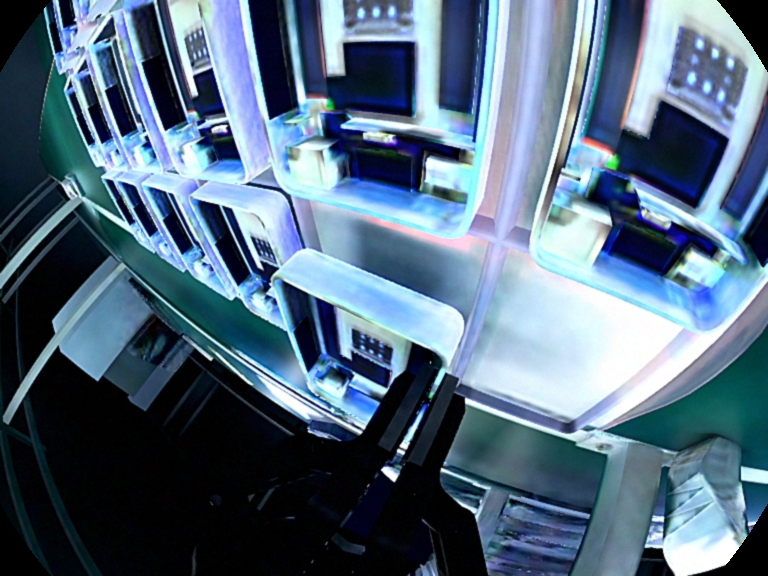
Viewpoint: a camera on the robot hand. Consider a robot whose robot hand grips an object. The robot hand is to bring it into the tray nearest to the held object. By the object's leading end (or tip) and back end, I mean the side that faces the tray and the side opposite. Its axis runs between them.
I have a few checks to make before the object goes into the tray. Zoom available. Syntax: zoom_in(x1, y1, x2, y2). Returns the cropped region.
zoom_in(240, 80, 630, 470)
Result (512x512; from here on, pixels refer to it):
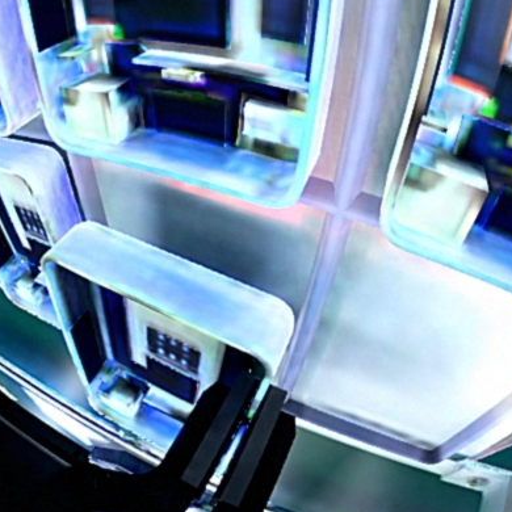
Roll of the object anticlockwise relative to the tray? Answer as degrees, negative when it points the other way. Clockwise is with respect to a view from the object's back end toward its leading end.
-5
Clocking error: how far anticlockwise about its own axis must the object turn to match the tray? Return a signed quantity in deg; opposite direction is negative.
5
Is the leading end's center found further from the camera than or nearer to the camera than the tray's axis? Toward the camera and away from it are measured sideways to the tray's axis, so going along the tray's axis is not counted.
further
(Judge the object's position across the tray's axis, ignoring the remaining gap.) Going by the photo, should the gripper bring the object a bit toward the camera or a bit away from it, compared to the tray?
A bit toward the camera, 5.5 mm.
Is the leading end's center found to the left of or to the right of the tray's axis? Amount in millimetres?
4.8 mm right
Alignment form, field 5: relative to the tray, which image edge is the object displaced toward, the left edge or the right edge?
Right edge
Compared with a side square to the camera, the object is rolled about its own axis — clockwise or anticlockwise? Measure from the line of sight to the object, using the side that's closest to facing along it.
anticlockwise
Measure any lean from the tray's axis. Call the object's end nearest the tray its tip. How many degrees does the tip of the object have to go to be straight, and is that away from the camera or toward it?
4°, toward the camera
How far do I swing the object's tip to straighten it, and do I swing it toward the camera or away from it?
4°, toward the camera
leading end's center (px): [175, 356]
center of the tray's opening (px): [192, 304]
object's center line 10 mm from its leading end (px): [161, 378]
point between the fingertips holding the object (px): [250, 411]
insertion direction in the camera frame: [0.47, -0.68, 0.56]
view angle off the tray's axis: 59 degrees
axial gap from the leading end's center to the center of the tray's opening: 19.5 mm
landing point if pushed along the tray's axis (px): [199, 317]
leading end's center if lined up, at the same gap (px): [167, 344]
